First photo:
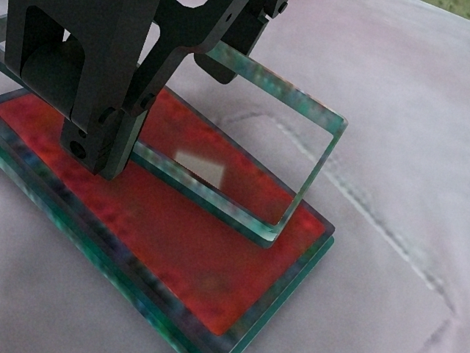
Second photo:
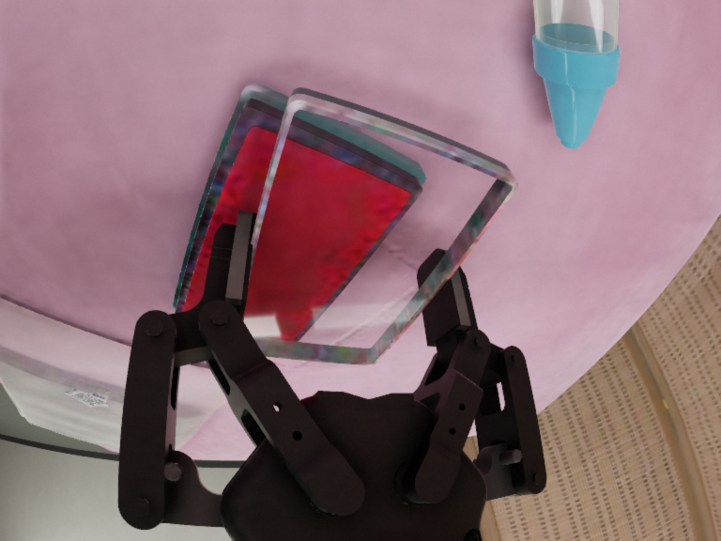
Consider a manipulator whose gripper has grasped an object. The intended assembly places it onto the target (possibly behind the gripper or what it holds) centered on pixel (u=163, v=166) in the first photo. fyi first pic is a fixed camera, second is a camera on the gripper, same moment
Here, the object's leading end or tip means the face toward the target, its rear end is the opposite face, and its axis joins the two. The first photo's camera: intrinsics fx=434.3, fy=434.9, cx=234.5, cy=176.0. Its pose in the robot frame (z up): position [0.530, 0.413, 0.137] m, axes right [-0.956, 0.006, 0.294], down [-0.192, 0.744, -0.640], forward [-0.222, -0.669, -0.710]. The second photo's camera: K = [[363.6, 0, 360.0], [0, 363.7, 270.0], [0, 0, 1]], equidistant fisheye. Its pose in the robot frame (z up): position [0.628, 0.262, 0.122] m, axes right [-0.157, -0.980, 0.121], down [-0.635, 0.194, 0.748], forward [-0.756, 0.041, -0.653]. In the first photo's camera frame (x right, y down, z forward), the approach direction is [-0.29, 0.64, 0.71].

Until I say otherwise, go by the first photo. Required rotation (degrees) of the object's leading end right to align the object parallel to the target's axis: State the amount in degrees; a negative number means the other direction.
0
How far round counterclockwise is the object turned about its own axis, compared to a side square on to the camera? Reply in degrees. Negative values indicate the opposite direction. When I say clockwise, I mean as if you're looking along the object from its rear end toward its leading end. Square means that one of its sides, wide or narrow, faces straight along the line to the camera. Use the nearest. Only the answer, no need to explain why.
-26
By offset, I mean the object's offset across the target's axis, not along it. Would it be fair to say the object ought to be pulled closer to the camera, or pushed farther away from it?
pulled
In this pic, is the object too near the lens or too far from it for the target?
Too far
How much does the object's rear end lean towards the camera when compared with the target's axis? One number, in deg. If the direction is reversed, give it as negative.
+1
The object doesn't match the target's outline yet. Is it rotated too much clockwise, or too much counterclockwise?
It's rotated too much counterclockwise.
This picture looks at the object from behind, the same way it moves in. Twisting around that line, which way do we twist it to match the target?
Clockwise.
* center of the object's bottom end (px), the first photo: (173, 96)
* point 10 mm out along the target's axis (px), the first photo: (168, 148)
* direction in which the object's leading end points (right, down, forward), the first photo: [-0.30, 0.63, 0.72]
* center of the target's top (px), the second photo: (275, 264)
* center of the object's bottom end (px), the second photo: (347, 265)
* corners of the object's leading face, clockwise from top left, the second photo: (291, 85), (516, 162), (374, 351), (234, 336)
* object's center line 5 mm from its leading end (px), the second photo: (348, 274)
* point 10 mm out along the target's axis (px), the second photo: (274, 282)
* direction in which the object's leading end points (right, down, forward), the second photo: [-0.11, -0.75, 0.65]
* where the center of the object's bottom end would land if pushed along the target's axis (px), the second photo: (345, 249)
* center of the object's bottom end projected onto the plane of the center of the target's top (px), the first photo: (169, 113)
